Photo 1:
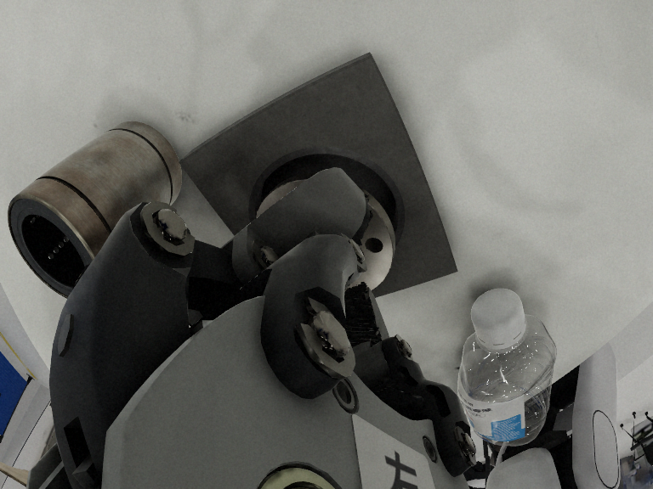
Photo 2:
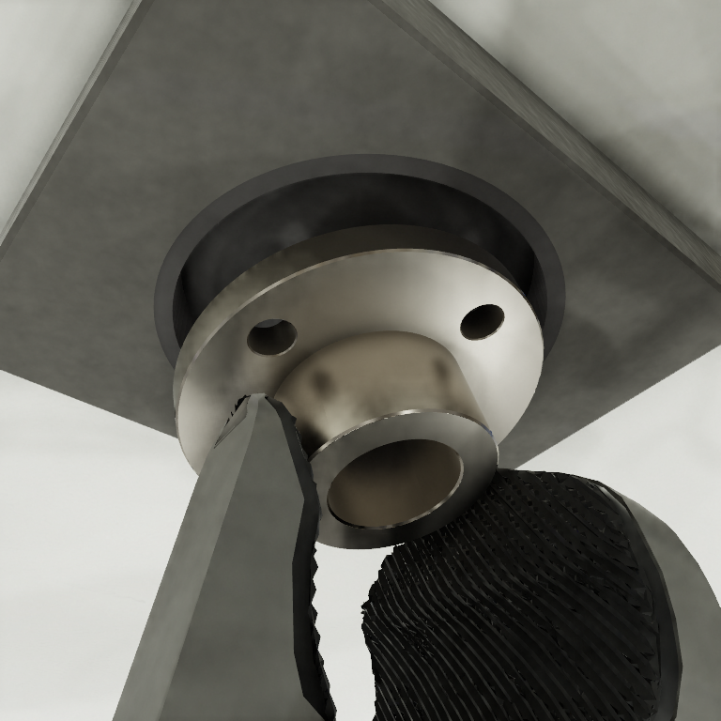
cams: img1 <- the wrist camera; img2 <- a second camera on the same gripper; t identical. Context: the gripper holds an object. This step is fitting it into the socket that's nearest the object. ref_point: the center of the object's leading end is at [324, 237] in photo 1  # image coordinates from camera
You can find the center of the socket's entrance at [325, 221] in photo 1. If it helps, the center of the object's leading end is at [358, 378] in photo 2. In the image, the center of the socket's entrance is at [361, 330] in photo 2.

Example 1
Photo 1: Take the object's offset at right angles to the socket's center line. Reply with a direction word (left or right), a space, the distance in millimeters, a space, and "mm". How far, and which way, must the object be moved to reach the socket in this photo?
left 0.7 mm

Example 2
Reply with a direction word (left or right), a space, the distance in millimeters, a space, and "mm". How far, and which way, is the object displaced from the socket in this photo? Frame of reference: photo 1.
right 0.7 mm

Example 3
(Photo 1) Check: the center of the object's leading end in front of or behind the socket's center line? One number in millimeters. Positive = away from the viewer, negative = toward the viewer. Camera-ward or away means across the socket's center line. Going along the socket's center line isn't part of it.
0.6

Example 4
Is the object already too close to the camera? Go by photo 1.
No

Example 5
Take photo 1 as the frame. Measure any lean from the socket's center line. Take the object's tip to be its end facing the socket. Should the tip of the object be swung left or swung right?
It should be swung left.

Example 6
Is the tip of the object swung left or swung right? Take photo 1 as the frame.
It's swung right.
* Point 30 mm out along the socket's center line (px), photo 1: [318, 268]
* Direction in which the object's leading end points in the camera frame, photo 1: [0.29, -0.58, 0.76]
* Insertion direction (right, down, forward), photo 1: [0.08, -0.61, 0.79]
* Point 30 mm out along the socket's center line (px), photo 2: [369, 483]
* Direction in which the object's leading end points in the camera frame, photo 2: [-0.24, -0.67, 0.70]
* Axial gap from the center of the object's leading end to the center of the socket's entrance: 10.8 mm
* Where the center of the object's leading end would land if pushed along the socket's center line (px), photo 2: [355, 329]
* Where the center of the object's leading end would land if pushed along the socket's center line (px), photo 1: [326, 222]
